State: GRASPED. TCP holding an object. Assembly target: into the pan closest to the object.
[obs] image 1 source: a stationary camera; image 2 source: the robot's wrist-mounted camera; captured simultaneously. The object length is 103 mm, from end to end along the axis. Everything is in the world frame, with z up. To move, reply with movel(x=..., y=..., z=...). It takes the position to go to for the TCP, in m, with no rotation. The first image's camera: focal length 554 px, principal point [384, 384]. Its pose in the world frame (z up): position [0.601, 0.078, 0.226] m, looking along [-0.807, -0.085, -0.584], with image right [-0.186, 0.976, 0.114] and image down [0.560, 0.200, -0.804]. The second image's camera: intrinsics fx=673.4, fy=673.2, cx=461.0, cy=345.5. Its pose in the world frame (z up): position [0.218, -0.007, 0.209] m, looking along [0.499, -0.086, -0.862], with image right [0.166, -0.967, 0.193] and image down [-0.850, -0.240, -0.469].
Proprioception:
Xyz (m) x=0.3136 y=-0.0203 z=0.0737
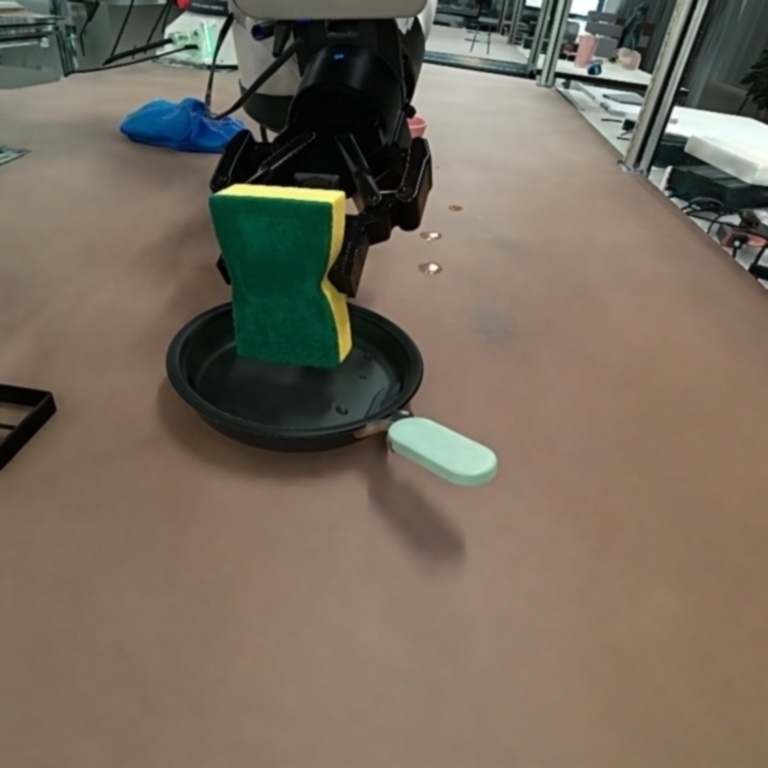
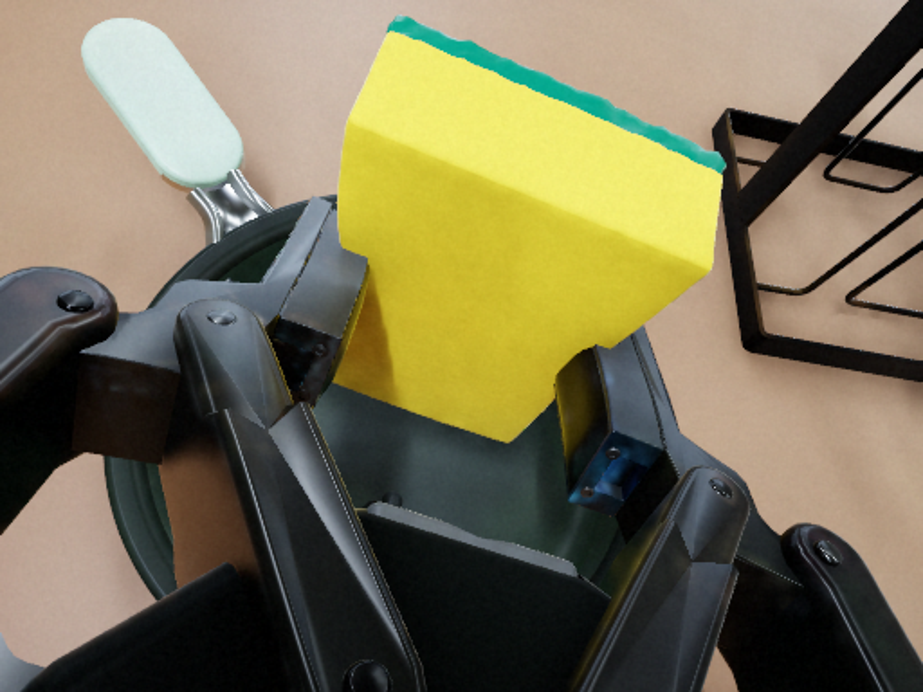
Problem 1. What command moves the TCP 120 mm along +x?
movel(x=0.4336, y=-0.0203, z=0.0737)

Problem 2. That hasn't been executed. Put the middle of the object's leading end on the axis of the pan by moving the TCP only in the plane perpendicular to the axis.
movel(x=0.3037, y=-0.0157, z=0.0737)
